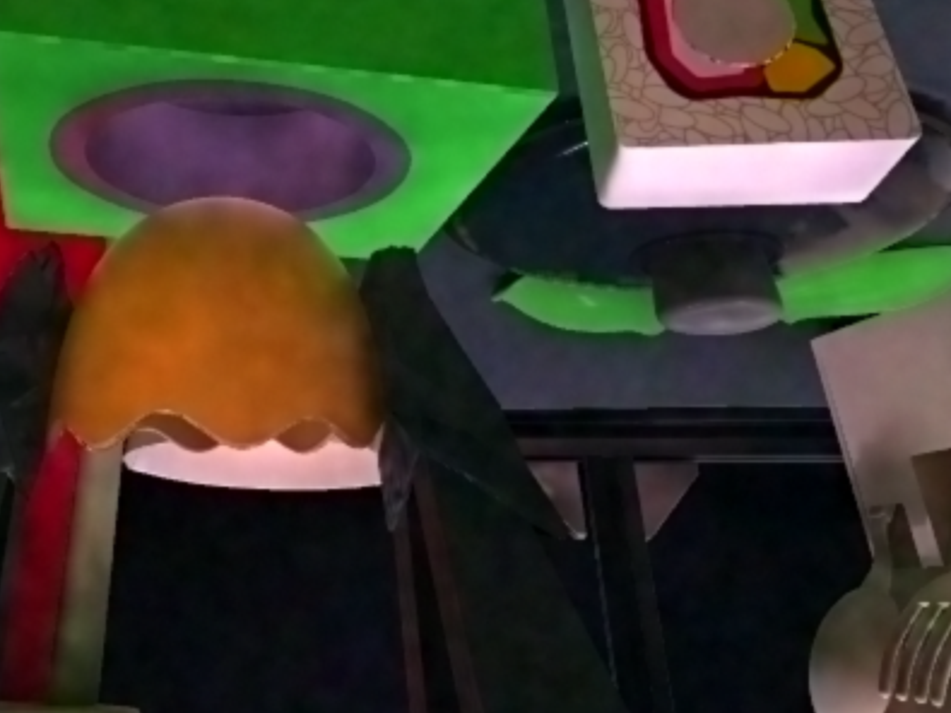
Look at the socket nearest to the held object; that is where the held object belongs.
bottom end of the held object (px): (224, 201)
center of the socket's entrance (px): (230, 163)
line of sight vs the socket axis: 67 degrees
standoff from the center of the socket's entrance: 6.8 mm
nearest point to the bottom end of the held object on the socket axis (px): (227, 208)
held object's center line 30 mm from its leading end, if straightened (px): (209, 438)
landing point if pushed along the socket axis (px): (227, 155)
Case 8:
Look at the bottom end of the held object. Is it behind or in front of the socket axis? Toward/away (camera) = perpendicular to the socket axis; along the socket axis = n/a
in front
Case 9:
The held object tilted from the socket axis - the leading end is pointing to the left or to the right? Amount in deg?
left, 1 degree
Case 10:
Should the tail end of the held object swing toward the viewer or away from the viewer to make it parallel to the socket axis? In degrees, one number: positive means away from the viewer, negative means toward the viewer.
-7
